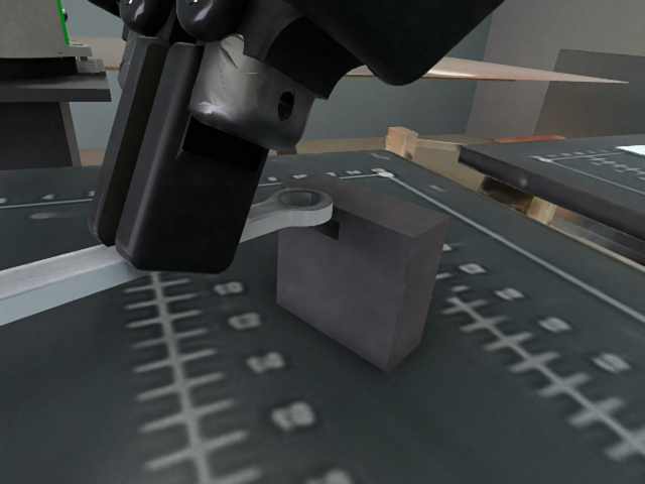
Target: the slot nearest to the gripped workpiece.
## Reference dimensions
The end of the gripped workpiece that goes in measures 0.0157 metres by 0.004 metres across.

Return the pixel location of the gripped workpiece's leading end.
[323, 199]
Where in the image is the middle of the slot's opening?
[315, 221]
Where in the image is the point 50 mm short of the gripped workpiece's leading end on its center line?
[139, 255]
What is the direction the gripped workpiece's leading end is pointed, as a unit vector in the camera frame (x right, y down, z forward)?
[0.70, -0.28, 0.66]
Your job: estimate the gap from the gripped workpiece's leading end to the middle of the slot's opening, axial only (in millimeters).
2 mm
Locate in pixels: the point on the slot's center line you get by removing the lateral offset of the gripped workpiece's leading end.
[311, 223]
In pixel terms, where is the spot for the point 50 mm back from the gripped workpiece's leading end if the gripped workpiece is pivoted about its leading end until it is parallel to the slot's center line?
[148, 263]
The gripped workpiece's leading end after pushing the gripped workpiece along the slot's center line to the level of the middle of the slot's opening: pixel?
[327, 198]
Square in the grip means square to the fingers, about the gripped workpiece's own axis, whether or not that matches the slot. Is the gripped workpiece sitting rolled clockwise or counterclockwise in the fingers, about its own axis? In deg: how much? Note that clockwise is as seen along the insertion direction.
clockwise, 1 deg
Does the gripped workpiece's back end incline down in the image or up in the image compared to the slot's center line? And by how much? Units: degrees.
up, 2 deg
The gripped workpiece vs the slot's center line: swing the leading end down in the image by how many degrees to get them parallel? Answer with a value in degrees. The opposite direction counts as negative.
-2
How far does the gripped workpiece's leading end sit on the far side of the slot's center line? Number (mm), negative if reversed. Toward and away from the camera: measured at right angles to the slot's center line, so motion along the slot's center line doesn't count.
-8
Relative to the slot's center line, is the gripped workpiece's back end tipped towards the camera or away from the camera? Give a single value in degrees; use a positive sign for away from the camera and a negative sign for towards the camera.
+3
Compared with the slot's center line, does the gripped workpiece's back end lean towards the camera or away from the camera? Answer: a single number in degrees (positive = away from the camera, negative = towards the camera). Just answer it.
+3
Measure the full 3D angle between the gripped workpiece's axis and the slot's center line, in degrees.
4 deg
